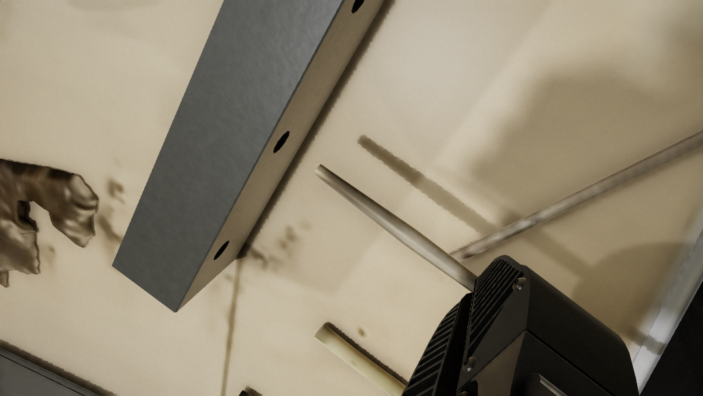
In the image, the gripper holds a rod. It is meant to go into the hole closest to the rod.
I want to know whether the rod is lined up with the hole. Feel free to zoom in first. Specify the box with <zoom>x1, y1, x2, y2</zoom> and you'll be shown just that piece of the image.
<zoom>210, 80, 400, 270</zoom>
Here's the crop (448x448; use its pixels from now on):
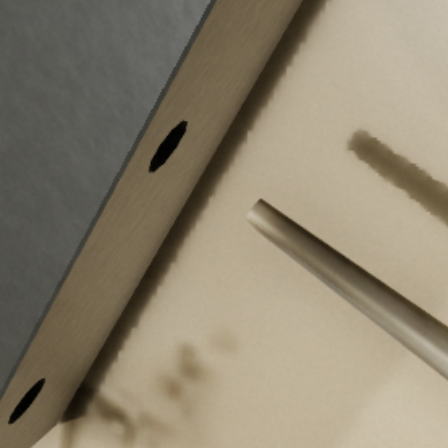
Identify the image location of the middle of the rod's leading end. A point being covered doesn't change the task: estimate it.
(252, 209)
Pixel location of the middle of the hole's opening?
(168, 146)
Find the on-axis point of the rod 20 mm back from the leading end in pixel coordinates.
(371, 296)
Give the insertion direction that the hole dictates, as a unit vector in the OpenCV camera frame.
[-0.81, -0.58, 0.05]
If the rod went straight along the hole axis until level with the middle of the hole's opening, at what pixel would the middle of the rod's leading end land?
(164, 146)
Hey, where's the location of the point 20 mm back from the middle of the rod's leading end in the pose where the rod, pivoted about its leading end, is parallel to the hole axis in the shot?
(372, 295)
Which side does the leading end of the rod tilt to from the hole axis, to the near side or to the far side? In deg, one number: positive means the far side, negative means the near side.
0
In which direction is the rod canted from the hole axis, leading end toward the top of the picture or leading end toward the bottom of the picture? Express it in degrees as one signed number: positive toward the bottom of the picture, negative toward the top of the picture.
-1
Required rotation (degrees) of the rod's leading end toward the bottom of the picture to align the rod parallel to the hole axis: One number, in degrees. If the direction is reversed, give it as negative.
1
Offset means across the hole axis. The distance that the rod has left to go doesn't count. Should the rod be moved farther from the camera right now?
Yes
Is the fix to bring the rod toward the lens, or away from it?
Away from the lens, 2.2 mm.
